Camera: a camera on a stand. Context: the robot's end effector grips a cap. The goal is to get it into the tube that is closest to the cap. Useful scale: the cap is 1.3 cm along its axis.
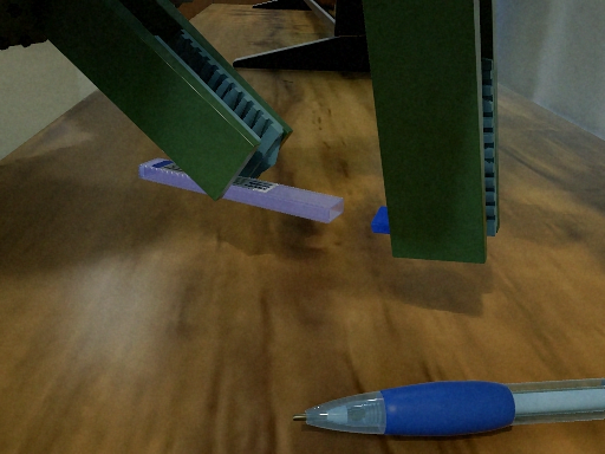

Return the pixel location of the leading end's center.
(376, 219)
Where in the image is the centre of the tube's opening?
(336, 210)
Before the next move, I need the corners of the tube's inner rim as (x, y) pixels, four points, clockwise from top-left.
(329, 209), (343, 199), (342, 211), (328, 221)
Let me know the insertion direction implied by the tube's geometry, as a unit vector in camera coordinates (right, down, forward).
[-0.88, -0.22, 0.42]
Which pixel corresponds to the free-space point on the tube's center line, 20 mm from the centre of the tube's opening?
(401, 225)
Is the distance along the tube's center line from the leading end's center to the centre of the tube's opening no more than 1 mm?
no
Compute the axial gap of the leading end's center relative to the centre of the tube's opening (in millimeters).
12.5 mm
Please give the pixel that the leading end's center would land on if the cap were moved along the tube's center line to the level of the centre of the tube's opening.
(336, 210)
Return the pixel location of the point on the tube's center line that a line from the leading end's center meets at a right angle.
(376, 219)
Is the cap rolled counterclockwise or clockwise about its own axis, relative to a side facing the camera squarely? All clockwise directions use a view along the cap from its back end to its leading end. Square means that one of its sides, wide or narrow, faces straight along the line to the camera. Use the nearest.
counterclockwise
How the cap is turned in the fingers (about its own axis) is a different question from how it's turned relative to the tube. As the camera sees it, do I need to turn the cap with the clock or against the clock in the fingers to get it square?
with
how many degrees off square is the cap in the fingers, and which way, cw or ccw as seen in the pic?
10° ccw
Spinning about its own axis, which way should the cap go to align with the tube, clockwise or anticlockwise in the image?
It should go clockwise.
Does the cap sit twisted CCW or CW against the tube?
It sits twisted 15° CCW.
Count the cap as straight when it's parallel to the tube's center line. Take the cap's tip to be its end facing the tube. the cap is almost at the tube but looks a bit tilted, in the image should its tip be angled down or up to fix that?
its tip should be angled up.
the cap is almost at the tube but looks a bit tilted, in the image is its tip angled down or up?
its tip is angled down.
